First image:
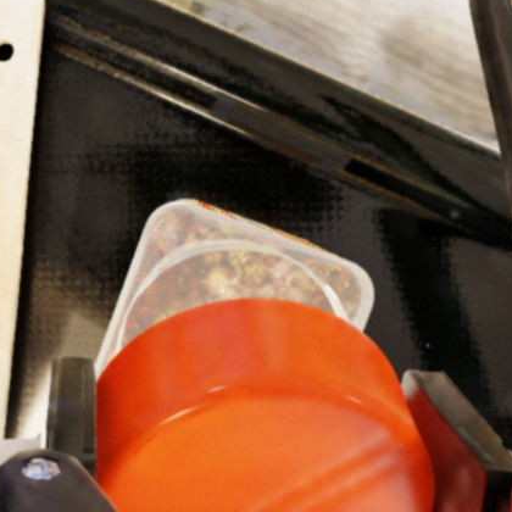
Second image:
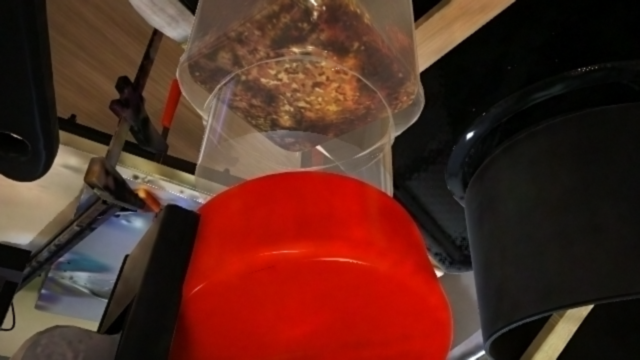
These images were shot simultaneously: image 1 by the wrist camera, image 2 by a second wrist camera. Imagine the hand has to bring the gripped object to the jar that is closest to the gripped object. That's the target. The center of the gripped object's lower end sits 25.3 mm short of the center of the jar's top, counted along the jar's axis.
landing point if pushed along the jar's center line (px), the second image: [305, 184]
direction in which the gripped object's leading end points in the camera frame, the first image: [-0.03, -0.46, 0.89]
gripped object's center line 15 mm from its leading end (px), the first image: [255, 492]
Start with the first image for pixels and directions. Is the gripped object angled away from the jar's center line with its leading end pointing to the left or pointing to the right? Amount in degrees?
left, 5°
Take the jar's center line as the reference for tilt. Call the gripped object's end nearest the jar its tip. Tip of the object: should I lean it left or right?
Right.
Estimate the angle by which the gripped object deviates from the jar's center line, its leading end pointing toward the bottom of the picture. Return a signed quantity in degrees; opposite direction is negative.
-25
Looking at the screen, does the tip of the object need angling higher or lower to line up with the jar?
Lower
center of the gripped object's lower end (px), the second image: [298, 279]
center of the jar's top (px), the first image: [236, 372]
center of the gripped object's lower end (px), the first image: [242, 431]
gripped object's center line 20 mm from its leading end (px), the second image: [307, 355]
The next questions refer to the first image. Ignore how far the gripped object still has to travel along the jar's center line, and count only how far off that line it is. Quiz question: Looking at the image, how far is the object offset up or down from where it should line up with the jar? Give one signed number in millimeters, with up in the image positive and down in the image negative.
-5 mm
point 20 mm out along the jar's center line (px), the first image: [241, 394]
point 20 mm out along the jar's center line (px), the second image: [287, 265]
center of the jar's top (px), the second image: [294, 193]
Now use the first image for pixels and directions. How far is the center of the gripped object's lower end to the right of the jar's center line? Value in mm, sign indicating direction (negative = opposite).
0
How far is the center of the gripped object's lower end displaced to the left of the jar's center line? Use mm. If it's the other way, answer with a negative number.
0
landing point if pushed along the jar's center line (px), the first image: [235, 398]
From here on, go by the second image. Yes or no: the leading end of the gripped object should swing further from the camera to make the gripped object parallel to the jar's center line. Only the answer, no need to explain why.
no
